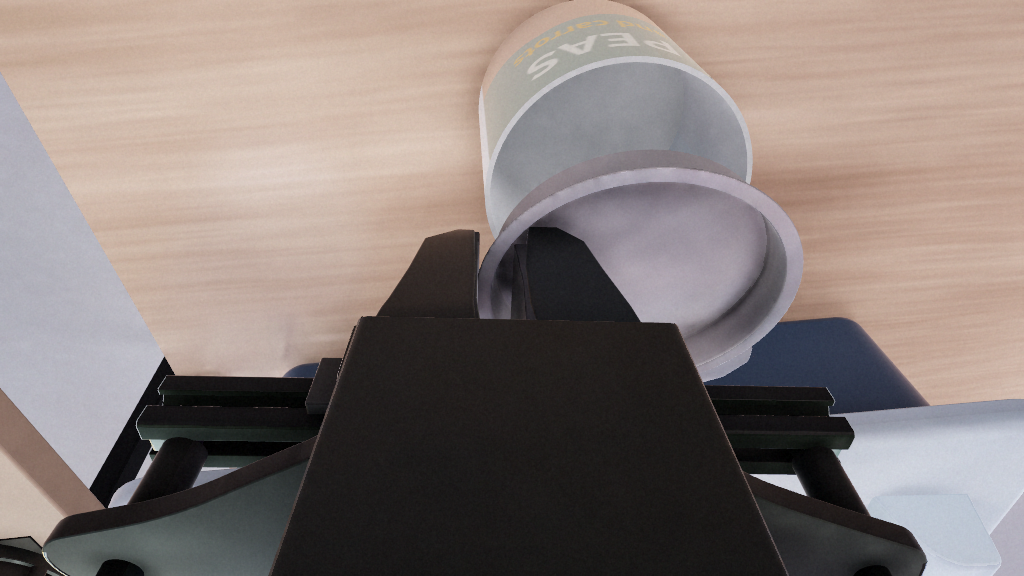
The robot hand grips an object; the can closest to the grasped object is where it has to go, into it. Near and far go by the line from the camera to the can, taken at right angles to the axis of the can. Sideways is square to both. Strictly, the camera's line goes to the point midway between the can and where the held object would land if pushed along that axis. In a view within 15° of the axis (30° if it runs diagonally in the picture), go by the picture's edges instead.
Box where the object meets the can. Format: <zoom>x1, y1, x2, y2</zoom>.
<zoom>410, 0, 920, 510</zoom>
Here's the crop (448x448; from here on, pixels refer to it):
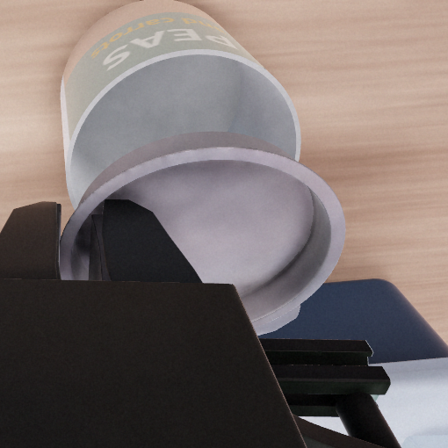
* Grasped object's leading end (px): (191,232)
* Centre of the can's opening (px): (183,170)
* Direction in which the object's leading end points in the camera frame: [-0.01, -0.73, 0.68]
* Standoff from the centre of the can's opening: 17.7 mm
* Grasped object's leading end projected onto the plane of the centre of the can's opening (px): (177,195)
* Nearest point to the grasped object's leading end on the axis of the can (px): (198,204)
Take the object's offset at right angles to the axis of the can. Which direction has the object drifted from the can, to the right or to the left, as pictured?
It has drifted to the left.
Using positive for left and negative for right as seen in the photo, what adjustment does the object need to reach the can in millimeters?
-4.1 mm
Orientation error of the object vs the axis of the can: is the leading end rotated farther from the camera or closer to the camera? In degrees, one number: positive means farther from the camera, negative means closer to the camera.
-8
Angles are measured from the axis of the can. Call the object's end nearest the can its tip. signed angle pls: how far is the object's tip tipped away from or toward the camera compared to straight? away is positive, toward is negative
-8°
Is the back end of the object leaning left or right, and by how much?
Left, 7°
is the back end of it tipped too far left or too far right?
left
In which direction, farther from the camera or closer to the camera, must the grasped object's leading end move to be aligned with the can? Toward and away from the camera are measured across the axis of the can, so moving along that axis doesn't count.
Closer
